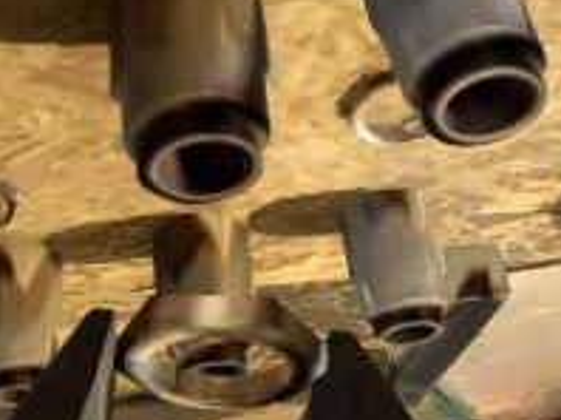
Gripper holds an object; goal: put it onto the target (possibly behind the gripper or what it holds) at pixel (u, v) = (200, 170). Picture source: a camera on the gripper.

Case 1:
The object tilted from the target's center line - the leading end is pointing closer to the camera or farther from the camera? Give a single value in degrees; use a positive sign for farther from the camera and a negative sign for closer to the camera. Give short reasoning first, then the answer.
If it were straight, the object would be seen about 70° from end-on
It's seen about 63° from end-on
Its back end leans 70 - 63 = 7° closer to the camera, so its leading end points farther from the camera
Answer: +7
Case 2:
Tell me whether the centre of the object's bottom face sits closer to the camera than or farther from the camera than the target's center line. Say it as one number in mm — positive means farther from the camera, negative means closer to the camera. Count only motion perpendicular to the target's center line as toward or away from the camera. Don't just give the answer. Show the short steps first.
Leading end at (219,345), target at (200,170)
Gap along the axis ≈ 34.2 mm
Pushed straight on, it lands at (198,137)
Its miss has a component of 33.5 px closer to the camera
Scale that way ≈ 3.62 px/mm
Offset = 33.5 / 3.62 = 9.3 mm
Answer: -9.3
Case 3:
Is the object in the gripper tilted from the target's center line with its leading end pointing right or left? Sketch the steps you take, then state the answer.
Leading end at (219,345)
10 mm back along its center line: (215,415)
If it were straight, that would be at (226,418)
The difference has a component of 11.2 px left
At about 7.84 px/mm, that's 11.2 / 7.84 = 1.4 mm
Its back end leans asin(1.4 / 10) = 8° that way, so its leading end points right
Answer: right
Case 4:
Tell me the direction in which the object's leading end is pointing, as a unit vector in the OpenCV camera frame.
[0.05, -0.89, 0.46]
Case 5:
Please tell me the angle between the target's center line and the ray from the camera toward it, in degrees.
56°
